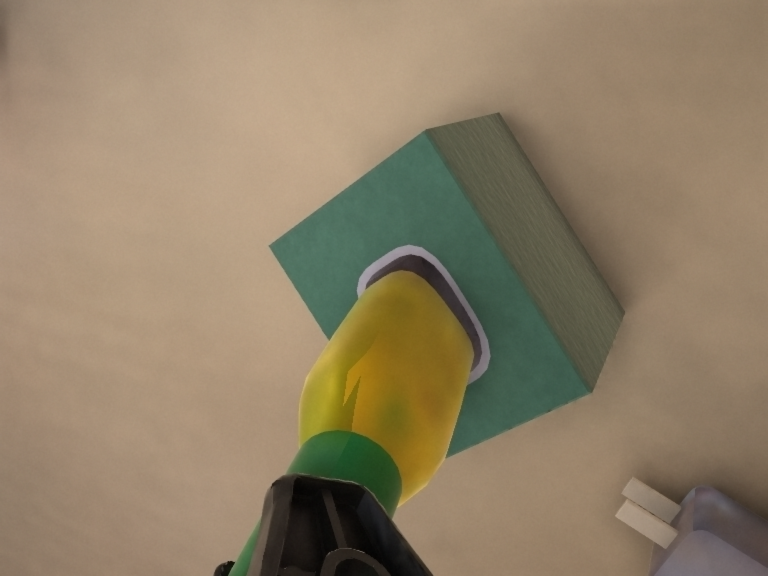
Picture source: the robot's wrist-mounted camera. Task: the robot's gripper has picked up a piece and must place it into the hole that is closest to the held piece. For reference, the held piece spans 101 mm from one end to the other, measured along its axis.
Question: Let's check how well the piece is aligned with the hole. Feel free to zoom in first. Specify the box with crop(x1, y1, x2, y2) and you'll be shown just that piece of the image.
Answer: crop(80, 146, 510, 576)
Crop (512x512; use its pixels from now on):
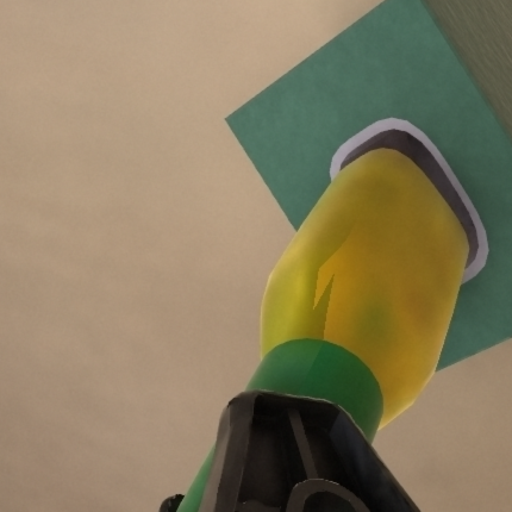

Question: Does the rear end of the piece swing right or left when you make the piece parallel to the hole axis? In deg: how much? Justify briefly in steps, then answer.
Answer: Leading end at [401, 216]
50 mm back along its center line: [331, 369]
If it were straight, that would be at [271, 327]
The difference has a component of 57.5 px right
At about 6.44 px/mm, that's 57.5 / 6.44 = 8.9 mm
Its rear end leans asin(8.9 / 50) = 10° that way, so its leading end points left
Answer: 10° left

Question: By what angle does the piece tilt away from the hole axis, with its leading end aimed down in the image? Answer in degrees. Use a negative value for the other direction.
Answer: -6

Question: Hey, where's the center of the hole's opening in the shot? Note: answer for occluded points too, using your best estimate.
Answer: [406, 210]

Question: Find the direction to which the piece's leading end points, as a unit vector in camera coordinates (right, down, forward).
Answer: [0.24, -0.39, 0.89]

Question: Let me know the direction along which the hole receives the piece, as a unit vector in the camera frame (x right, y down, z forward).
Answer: [0.41, -0.27, 0.87]

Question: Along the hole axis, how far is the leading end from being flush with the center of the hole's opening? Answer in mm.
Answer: 4.3 mm

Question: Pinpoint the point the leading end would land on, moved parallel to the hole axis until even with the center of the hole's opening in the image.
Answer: [409, 208]
